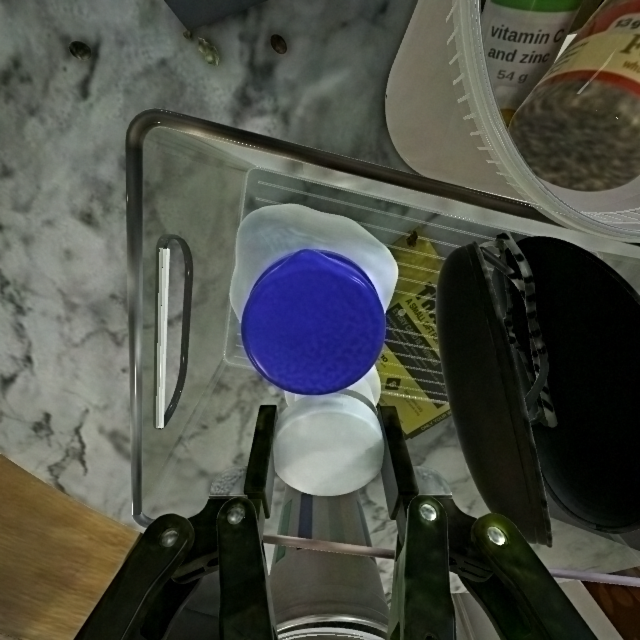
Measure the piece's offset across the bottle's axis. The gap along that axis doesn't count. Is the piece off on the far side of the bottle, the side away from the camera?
No
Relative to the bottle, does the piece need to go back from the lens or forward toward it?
Back from the lens, 3.6 mm.
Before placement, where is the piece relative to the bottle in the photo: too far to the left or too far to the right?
It's too far to the left.
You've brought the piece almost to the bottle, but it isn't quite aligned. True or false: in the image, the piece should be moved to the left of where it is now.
False
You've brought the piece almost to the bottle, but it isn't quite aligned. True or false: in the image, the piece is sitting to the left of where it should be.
True
